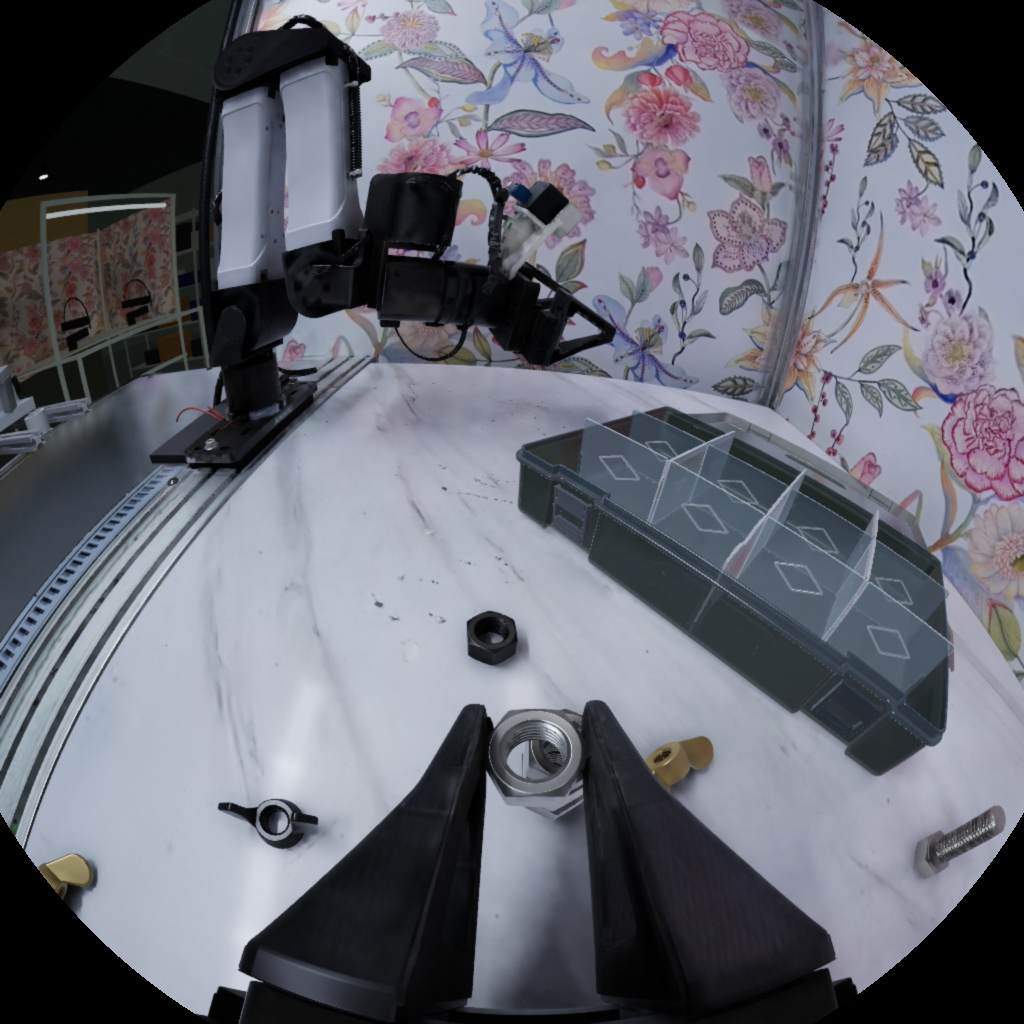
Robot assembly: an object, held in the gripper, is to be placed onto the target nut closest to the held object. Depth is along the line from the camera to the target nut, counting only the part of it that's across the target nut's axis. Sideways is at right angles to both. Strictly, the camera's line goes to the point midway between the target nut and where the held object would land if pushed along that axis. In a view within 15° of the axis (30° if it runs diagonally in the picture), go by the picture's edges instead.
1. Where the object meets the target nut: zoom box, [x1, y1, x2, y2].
[370, 640, 630, 900]
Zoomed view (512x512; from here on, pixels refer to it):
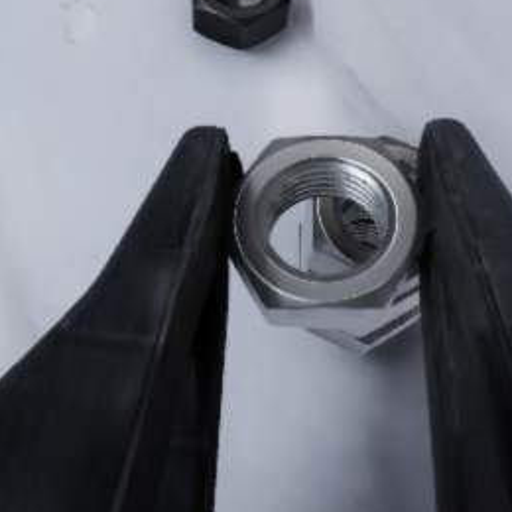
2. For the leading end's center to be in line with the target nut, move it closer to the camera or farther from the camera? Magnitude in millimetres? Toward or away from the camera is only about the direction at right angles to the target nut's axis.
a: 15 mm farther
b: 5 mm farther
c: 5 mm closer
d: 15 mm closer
a
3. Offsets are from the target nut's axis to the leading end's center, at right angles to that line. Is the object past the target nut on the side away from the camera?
No
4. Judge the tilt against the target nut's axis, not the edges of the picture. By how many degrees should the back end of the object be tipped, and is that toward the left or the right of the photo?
5.5°, toward the right.
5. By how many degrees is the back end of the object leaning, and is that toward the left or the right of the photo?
5.5°, toward the left.
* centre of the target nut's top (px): (389, 204)
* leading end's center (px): (324, 247)
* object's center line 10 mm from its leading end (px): (325, 222)
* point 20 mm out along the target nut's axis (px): (417, 147)
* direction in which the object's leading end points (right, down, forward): [0.03, 0.81, 0.59]
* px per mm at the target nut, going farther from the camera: 5.8
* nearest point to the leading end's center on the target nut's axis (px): (403, 175)
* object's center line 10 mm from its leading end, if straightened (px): (334, 221)
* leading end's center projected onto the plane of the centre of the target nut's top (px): (314, 271)
